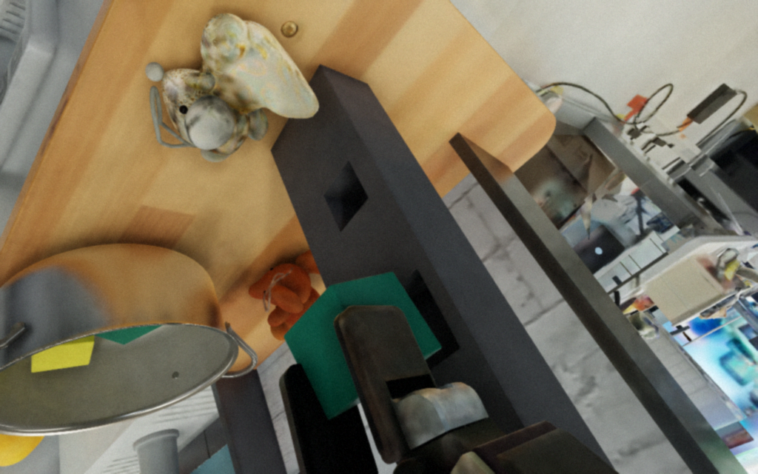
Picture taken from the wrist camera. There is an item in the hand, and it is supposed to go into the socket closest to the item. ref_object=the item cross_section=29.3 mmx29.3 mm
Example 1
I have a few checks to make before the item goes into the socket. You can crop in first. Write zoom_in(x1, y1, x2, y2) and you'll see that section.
zoom_in(270, 220, 500, 450)
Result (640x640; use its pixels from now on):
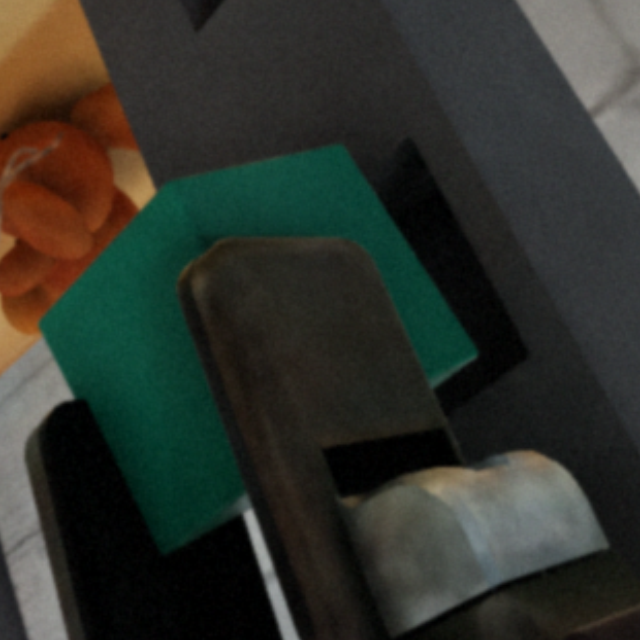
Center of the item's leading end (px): (335, 306)
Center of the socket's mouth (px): (389, 304)
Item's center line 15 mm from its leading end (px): (253, 338)
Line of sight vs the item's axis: 41°
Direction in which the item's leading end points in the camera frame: [0.63, -0.07, 0.77]
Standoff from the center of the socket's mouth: 9.0 mm
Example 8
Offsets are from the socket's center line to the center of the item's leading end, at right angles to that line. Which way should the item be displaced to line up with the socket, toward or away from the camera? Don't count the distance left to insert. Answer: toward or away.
toward
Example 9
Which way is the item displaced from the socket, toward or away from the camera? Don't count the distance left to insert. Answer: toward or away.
away
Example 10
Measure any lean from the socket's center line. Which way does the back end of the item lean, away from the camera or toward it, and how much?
Toward the camera, 5 degrees.
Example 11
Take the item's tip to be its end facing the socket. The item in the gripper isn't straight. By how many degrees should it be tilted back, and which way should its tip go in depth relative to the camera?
5°, tip toward the camera
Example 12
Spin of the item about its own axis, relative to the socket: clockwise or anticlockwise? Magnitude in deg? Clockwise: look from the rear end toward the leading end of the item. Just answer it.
1° clockwise
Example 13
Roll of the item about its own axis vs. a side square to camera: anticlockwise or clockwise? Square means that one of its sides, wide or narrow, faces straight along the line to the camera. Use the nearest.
Anticlockwise
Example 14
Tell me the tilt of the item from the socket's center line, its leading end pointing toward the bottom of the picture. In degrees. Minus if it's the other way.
-9
